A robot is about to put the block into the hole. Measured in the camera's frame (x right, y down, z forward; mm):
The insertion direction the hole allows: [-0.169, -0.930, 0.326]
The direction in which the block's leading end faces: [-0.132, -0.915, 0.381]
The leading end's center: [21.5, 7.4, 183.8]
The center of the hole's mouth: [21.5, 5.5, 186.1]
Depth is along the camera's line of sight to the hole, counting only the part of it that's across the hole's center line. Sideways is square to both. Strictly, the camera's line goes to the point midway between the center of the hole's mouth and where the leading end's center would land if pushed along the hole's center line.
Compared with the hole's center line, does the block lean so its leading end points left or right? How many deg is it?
1.5° right
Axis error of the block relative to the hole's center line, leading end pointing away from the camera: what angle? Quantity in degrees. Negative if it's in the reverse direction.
3.6
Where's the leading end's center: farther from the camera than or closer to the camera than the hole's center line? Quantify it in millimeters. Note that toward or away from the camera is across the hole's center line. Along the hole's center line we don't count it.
1.6 mm closer
